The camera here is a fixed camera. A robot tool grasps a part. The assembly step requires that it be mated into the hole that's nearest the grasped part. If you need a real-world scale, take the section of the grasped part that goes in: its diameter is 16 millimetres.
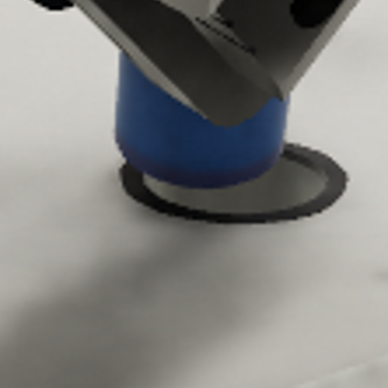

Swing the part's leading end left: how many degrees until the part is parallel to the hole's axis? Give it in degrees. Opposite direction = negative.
-4
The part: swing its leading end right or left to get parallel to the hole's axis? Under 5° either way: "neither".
neither
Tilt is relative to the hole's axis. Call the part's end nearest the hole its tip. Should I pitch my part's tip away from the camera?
No.
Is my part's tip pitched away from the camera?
Yes.
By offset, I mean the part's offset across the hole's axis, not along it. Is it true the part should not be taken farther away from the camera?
No
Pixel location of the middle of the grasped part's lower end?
(199, 138)
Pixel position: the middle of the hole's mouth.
(236, 176)
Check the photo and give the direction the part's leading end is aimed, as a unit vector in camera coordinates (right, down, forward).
[-0.13, 0.88, 0.46]
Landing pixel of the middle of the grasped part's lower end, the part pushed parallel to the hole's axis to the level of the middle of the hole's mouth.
(197, 180)
